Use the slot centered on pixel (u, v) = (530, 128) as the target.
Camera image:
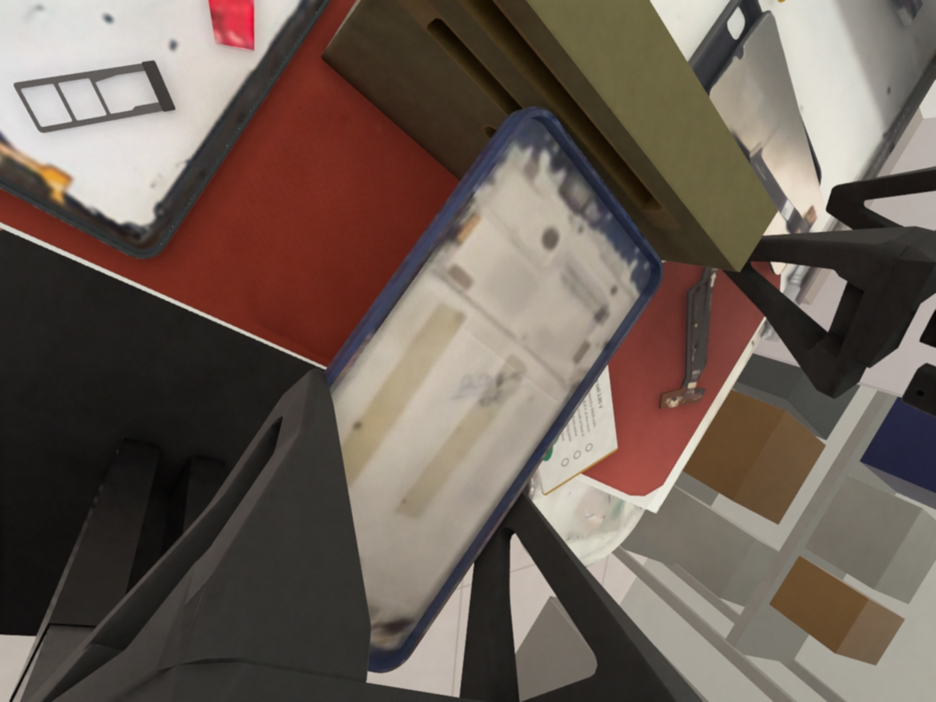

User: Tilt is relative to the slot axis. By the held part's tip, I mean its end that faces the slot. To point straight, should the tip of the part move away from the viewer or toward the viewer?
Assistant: toward
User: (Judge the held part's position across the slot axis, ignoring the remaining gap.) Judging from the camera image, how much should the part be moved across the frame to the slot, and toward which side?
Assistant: 30 mm toward the left
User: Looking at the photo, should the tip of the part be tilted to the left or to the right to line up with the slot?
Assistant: To the left.
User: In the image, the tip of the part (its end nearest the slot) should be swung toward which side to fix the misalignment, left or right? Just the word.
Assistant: left
